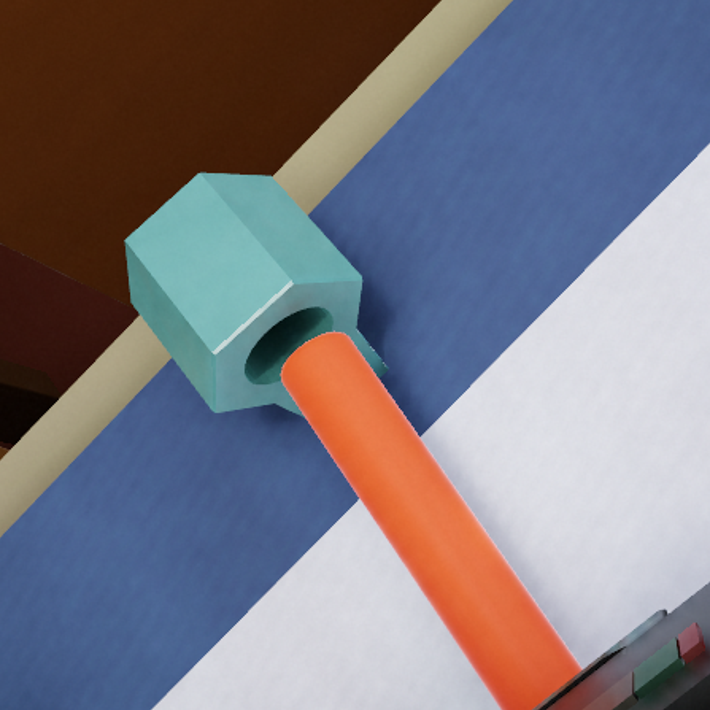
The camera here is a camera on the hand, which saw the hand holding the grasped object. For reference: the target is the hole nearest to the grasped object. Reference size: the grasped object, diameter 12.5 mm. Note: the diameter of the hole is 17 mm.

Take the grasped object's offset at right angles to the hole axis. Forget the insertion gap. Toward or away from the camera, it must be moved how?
Away from the camera

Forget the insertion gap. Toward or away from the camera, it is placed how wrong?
Too much toward the camera

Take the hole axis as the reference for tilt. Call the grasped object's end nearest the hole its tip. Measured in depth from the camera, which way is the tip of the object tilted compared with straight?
Toward the camera

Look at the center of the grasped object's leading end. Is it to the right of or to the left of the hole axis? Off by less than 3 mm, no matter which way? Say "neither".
neither

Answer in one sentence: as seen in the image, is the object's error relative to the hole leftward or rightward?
Its error is rightward.
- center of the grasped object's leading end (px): [312, 355]
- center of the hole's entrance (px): [289, 346]
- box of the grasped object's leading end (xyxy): [278, 328, 347, 381]
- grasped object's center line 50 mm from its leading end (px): [499, 626]
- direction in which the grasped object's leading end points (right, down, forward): [-0.55, -0.72, 0.42]
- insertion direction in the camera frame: [-0.60, -0.65, 0.46]
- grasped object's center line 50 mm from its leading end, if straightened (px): [520, 605]
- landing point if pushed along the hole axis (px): [292, 330]
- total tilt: 5.5°
